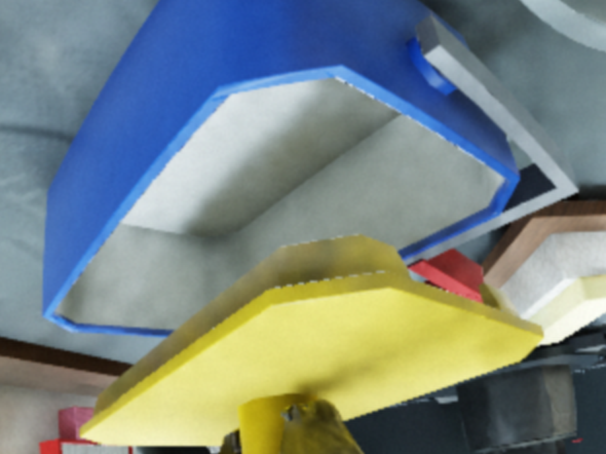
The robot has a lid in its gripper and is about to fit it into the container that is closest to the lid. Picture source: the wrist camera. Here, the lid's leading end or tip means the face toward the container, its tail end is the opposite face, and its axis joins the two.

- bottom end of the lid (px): [273, 355]
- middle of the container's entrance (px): [245, 263]
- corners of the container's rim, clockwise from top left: [276, 49], [529, 196], [236, 340], [43, 327]
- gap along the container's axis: 19.8 mm
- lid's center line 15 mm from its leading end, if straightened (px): [280, 412]
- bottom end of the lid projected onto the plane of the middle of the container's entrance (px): [265, 285]
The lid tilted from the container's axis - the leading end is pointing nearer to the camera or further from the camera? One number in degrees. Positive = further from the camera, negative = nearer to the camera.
+4.6
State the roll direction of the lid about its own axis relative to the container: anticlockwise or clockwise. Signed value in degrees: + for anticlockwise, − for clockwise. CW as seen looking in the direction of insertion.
+0.6
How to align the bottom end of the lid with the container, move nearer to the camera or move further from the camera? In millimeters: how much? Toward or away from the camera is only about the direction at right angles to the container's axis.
nearer, 15.8 mm
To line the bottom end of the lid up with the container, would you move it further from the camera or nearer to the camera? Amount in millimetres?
nearer, 15.8 mm
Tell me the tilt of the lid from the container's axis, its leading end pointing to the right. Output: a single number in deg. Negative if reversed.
+0.6
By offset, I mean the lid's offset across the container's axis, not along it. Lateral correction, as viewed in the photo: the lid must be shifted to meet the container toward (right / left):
Left
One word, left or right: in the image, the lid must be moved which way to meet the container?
left
